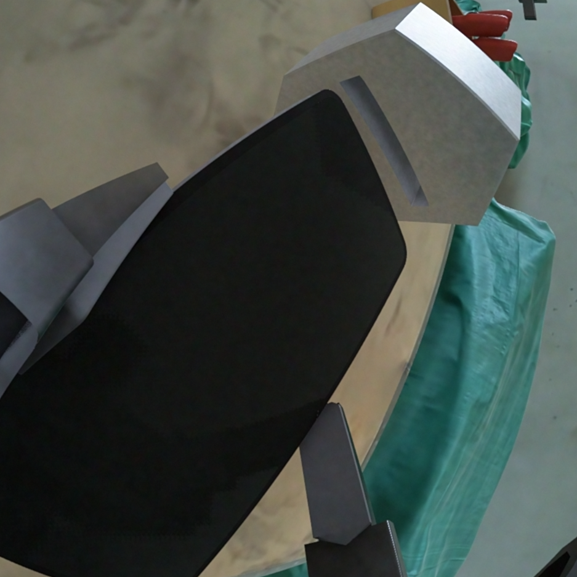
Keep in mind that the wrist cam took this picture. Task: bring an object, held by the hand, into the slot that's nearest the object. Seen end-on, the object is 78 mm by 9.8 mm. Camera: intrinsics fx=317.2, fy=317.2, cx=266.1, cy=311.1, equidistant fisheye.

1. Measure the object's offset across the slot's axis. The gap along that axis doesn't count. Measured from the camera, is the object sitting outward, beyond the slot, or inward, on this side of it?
Inward
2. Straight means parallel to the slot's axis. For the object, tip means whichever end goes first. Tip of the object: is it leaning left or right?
Right.
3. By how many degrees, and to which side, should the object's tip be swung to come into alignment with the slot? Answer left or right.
5 degrees, left
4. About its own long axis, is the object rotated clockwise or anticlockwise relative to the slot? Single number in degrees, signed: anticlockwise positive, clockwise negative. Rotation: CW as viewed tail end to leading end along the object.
1
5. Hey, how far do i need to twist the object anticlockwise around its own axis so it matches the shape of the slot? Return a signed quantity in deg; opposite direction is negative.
-1
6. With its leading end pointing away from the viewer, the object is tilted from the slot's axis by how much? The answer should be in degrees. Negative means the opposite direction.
13
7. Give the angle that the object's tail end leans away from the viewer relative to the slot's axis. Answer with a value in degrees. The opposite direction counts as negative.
-13
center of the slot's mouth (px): (391, 148)
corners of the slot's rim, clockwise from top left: (338, 82), (360, 74), (429, 206), (411, 206)
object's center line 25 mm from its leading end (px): (342, 213)
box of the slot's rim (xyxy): [338, 74, 429, 206]
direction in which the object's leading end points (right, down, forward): [0.57, -0.73, 0.38]
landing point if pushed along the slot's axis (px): (396, 129)
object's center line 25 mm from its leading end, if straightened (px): (343, 225)
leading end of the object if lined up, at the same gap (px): (364, 197)
